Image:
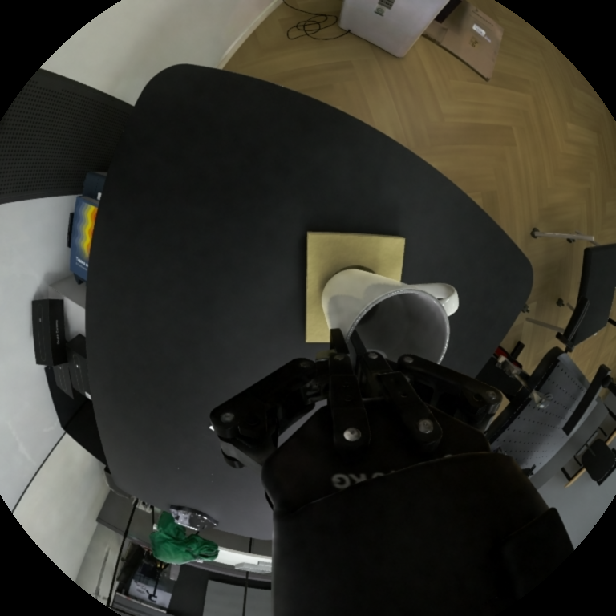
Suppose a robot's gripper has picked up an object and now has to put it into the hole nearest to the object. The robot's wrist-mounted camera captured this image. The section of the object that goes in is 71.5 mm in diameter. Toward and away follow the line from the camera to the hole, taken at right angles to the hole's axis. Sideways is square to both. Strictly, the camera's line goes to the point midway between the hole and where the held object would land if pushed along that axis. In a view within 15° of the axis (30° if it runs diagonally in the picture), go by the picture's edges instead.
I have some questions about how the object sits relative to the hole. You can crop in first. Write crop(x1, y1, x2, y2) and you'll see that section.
crop(250, 240, 440, 430)
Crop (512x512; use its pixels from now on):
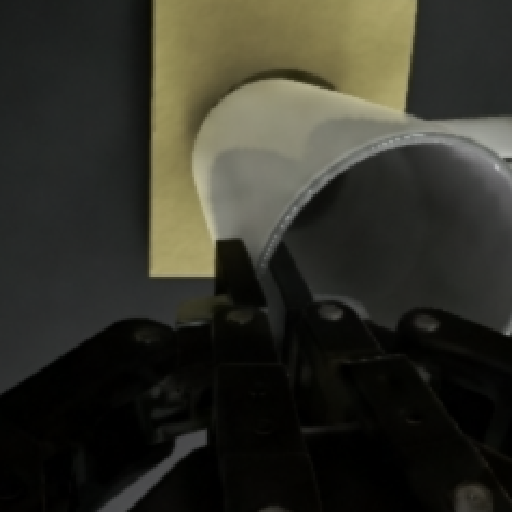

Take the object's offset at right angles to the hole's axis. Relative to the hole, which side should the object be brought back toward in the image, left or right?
Right

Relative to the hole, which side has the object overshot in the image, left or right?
Left

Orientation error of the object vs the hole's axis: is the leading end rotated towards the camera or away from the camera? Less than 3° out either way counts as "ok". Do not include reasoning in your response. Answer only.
ok

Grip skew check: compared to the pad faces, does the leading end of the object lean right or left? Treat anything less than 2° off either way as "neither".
Left

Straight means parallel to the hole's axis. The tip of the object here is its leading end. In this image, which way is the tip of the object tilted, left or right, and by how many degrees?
Left, 7 degrees

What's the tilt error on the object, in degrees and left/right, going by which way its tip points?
7° left
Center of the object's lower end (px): (271, 158)
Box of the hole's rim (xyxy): [198, 69, 360, 224]
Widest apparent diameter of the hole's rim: 164 px
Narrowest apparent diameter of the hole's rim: 152 px
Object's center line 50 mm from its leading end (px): (309, 196)
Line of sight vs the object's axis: 22°
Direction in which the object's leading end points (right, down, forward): [-0.11, -0.31, 0.95]
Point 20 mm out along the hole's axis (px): (290, 166)
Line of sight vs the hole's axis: 23°
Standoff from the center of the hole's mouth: 10 mm
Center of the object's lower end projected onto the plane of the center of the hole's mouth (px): (267, 150)
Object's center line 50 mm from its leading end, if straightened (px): (296, 206)
